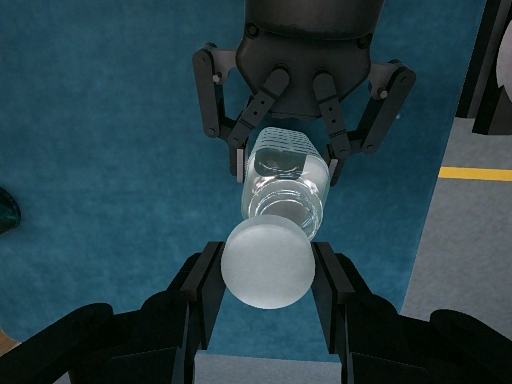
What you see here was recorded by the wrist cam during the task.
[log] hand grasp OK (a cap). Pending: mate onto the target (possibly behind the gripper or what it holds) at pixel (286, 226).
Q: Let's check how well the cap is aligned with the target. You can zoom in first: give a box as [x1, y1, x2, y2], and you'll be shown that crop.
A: [180, 150, 340, 310]
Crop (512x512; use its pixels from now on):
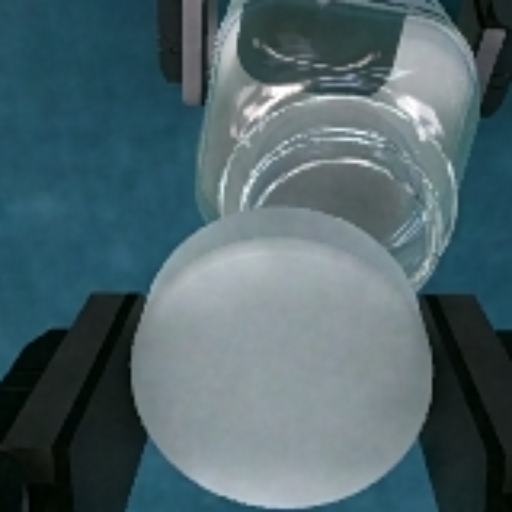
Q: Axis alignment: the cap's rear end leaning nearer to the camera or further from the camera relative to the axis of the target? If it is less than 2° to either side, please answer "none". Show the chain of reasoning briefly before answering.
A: Leading end at (281, 337)
10 mm back along its center line: (280, 376)
If it were straight, that would be at (279, 385)
The difference has a component of 8.0 px nearer to the camera
At about 6.34 px/mm, that's 8.0 / 6.34 = 1.3 mm
Its rear end leans asin(1.3 / 10) = 7° that way, so its leading end points further from the camera
Answer: Nearer
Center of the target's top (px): (339, 244)
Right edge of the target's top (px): (437, 243)
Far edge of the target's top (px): (340, 324)
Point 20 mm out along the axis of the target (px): (345, 313)
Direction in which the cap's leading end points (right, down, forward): [0.06, -0.25, 0.97]
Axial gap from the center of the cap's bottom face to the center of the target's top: 26.0 mm
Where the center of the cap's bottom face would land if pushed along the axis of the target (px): (285, 243)
